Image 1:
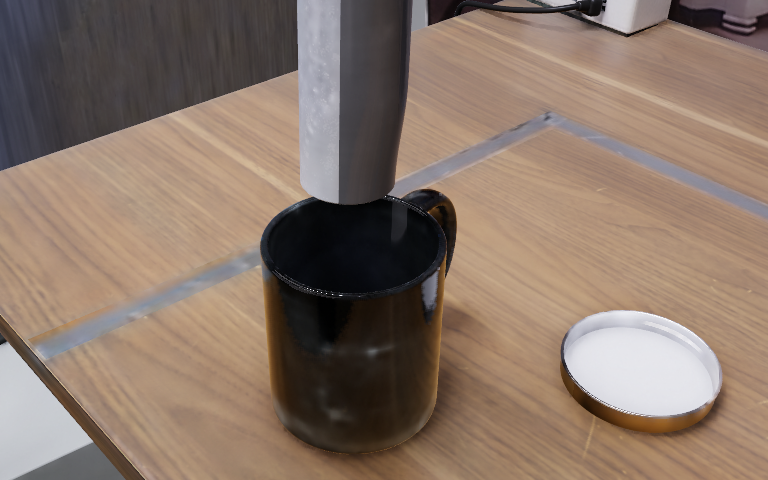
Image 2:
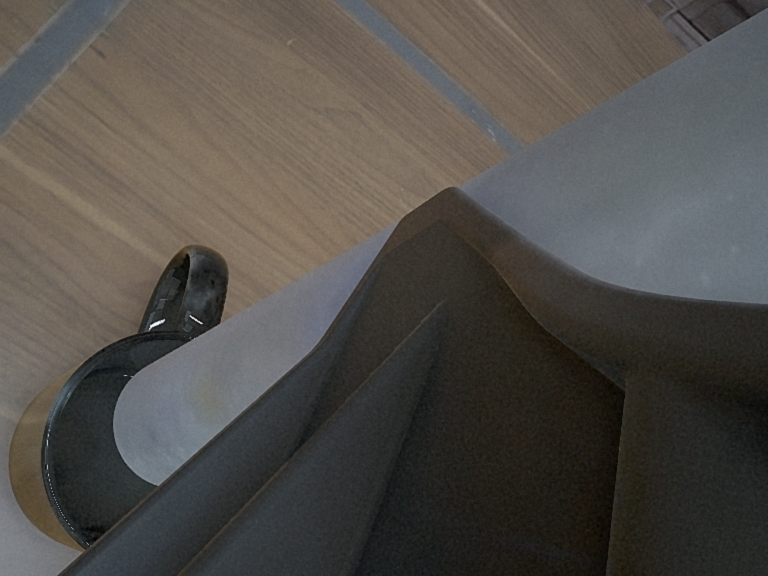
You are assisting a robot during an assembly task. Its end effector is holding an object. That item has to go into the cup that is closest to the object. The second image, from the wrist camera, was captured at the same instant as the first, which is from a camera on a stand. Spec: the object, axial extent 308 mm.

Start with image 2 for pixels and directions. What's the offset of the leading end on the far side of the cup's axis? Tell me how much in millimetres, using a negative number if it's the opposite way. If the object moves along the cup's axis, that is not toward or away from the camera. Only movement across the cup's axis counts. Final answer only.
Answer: -5
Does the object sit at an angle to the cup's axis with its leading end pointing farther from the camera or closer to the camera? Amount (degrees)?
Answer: Closer, 1.0°
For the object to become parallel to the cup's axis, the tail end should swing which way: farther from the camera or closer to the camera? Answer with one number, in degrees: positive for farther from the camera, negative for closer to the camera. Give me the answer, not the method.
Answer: -1.0
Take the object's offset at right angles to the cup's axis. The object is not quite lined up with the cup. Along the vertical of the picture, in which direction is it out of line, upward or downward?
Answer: Upward
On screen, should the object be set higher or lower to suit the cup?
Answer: lower
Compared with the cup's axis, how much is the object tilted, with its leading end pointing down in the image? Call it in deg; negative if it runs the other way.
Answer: 1.8
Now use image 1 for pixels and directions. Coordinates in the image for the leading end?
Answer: (347, 181)
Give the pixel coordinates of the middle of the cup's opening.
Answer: (353, 239)
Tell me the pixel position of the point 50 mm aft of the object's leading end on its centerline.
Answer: (349, 85)
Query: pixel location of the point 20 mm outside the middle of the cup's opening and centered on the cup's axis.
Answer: (353, 204)
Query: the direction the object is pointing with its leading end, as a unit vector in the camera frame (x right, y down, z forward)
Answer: [-0.04, 0.84, 0.55]
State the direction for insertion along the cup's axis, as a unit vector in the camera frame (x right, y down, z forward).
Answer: [-0.02, 0.82, 0.57]
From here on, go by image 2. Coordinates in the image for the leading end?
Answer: (179, 421)
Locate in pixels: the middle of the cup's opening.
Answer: (171, 446)
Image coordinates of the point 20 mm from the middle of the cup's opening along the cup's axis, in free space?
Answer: (188, 444)
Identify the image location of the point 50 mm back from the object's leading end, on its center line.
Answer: (233, 405)
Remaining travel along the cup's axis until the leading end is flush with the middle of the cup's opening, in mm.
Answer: 27 mm
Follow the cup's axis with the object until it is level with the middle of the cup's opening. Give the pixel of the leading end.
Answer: (157, 426)
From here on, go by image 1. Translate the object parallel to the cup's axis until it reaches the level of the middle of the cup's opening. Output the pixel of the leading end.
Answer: (348, 228)
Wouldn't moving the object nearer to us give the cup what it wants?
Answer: Yes
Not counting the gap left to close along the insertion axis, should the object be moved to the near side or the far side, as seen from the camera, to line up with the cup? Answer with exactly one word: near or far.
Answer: near
